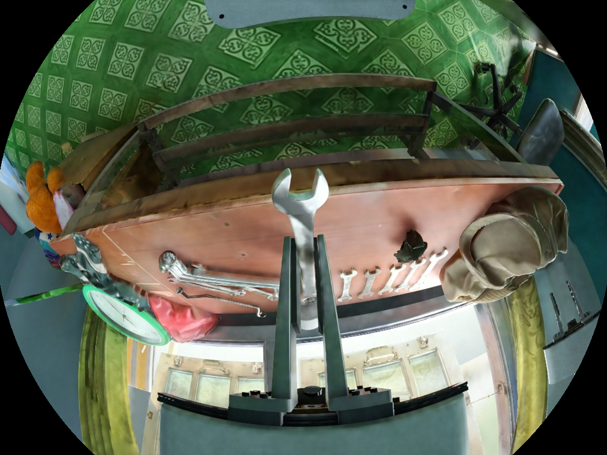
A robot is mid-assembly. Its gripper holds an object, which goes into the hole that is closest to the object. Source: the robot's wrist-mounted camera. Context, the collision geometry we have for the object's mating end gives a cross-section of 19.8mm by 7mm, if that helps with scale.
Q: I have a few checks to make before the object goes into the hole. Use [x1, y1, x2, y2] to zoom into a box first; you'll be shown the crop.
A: [250, 250, 350, 350]
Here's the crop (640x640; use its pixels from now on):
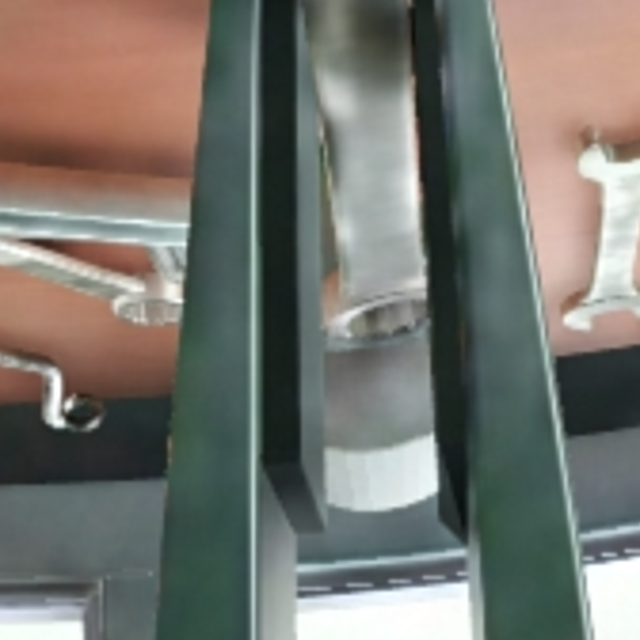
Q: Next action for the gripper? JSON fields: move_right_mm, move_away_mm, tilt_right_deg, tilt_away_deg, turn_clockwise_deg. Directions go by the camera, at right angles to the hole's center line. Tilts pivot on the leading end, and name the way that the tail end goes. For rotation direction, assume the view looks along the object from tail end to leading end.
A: {"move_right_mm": -4.0, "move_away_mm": 2.6, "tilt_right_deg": 0, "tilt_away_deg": -1, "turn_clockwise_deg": 8}
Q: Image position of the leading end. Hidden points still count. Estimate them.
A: [386, 320]
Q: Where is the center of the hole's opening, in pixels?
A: [360, 316]
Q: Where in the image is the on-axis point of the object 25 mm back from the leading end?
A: [380, 260]
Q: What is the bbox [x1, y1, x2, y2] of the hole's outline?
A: [283, 278, 438, 355]
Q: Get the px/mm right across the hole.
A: 6.3
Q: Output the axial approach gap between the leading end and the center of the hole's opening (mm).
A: 4.5
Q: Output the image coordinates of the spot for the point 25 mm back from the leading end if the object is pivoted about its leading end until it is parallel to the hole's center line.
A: [382, 261]
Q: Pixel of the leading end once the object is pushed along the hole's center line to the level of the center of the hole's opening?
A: [386, 329]
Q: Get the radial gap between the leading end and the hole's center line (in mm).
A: 4.8
